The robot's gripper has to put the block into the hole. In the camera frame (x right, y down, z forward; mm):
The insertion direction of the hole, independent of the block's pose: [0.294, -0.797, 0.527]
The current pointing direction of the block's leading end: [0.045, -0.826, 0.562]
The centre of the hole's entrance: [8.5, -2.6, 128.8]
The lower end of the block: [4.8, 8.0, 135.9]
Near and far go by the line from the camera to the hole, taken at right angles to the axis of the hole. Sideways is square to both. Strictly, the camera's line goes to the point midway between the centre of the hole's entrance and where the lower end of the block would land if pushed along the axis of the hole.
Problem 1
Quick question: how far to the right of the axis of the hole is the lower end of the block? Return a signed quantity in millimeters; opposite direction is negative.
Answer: -0.5
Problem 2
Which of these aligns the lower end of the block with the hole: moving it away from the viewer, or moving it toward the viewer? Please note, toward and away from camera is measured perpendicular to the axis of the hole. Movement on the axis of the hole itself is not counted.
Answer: toward
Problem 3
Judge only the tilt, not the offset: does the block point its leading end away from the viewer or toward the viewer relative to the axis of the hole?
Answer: away
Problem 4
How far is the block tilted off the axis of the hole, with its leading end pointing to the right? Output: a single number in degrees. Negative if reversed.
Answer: -14
